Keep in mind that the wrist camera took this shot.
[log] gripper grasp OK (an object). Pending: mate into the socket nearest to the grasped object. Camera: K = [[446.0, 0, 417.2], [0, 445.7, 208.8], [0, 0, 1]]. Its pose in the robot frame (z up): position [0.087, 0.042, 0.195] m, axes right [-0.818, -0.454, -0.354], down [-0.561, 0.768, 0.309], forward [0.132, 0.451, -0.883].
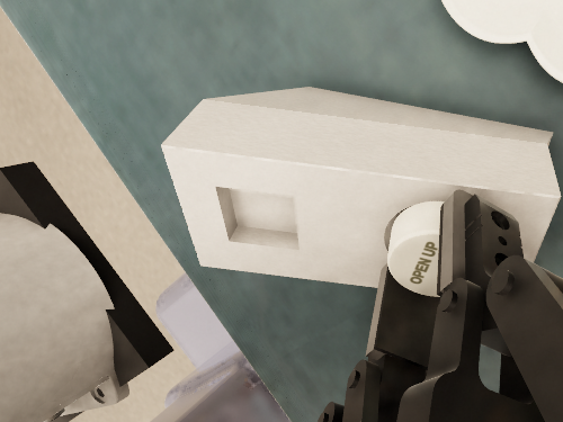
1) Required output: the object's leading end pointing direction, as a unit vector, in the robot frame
[0.39, -0.21, -0.90]
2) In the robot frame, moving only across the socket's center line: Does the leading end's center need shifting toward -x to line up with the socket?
yes
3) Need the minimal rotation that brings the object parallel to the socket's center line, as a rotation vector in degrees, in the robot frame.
[0, -1, 0]
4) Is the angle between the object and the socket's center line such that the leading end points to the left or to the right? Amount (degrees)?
right, 1 degree
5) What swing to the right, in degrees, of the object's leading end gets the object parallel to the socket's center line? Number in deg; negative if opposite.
-1
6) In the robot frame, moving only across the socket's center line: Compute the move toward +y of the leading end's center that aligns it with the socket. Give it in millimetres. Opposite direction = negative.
6
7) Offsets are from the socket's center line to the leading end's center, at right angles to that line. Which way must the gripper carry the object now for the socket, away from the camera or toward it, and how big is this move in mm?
Away from the camera, 6 mm.
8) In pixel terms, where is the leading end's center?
(438, 236)
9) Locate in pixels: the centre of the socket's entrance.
(436, 242)
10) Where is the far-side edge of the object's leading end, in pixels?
(436, 267)
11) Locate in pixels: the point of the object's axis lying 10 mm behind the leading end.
(436, 258)
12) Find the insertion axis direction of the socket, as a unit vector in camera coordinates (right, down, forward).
[0.07, -0.66, 0.75]
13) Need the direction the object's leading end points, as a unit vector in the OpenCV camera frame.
[0.09, -0.66, 0.75]
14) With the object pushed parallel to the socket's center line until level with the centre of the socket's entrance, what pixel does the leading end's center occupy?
(438, 229)
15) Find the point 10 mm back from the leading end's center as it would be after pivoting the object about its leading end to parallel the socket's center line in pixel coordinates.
(436, 258)
